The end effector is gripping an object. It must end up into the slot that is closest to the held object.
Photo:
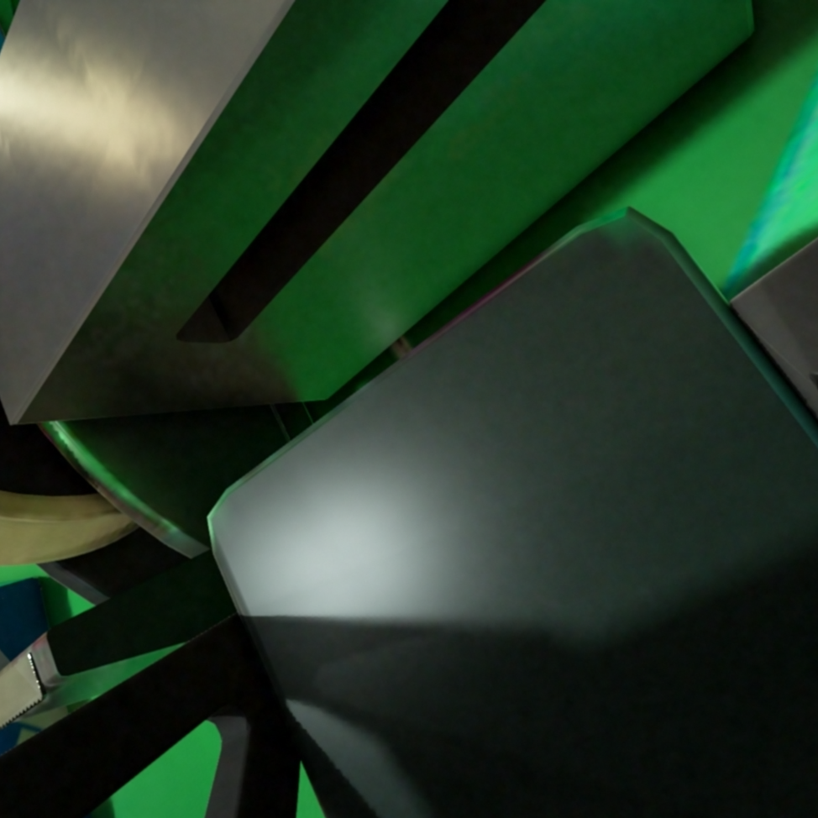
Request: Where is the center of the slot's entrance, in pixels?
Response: (343, 181)
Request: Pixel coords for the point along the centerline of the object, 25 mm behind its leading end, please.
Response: (474, 527)
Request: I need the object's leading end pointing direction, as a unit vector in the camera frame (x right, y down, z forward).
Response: [-0.47, -0.85, 0.25]
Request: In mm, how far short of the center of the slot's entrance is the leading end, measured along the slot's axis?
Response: 29 mm
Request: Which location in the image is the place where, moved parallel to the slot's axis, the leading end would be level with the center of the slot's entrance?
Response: (304, 217)
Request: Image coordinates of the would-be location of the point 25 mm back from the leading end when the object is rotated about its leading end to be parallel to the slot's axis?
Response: (472, 529)
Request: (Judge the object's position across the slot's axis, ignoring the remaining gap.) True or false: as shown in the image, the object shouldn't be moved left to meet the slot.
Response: True
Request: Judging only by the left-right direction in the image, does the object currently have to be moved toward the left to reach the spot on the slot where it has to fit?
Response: No
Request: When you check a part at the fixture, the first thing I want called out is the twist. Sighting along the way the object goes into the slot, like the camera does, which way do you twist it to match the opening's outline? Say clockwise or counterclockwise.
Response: counterclockwise
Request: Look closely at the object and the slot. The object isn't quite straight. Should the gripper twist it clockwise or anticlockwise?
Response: anticlockwise
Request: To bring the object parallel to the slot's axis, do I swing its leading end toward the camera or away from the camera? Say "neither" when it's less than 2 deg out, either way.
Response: Toward
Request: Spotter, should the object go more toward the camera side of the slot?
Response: Yes
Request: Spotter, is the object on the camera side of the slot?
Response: No
